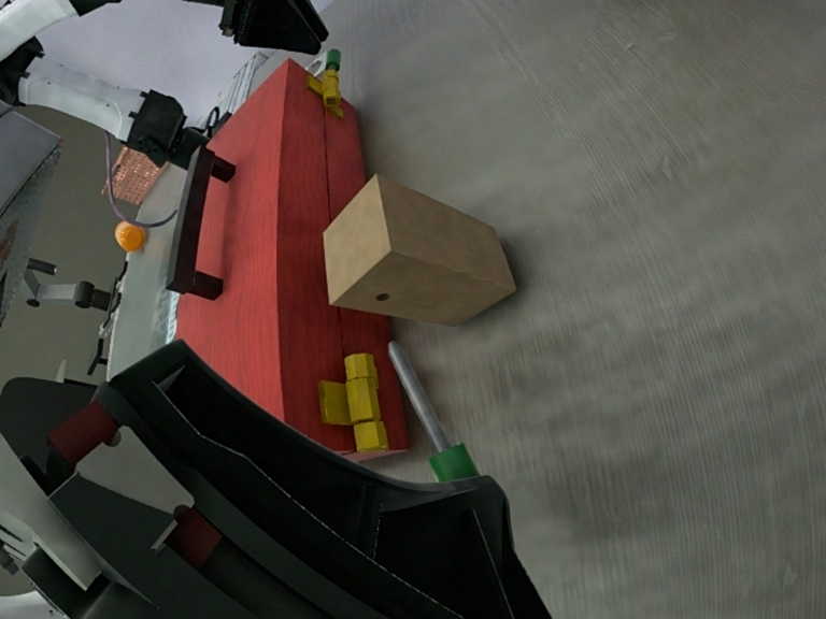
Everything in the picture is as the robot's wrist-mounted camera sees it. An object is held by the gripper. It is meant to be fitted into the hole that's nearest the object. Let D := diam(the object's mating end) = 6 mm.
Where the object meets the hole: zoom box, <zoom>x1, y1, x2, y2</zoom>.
<zoom>320, 260, 500, 440</zoom>
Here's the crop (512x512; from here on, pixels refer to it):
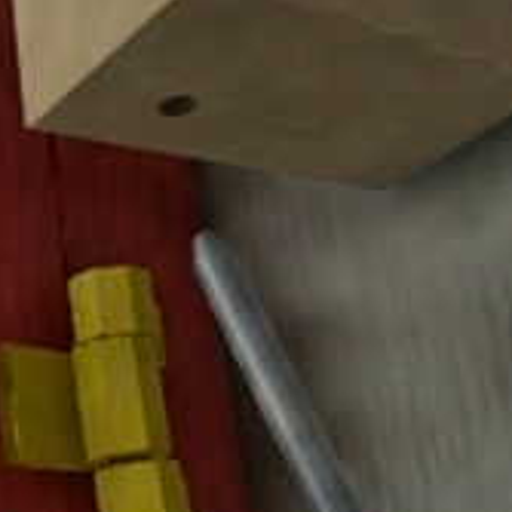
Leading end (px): (202, 235)
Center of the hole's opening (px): (178, 106)
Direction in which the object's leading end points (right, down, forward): [-0.42, -0.81, 0.41]
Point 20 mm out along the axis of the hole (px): (199, 225)
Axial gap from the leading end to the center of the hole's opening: 23 mm
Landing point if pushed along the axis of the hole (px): (176, 92)

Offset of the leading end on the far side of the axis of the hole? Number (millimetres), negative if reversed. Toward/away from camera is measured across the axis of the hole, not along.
-4

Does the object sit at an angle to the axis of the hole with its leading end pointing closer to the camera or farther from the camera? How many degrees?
Farther, 1.3°
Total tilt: 14.4°
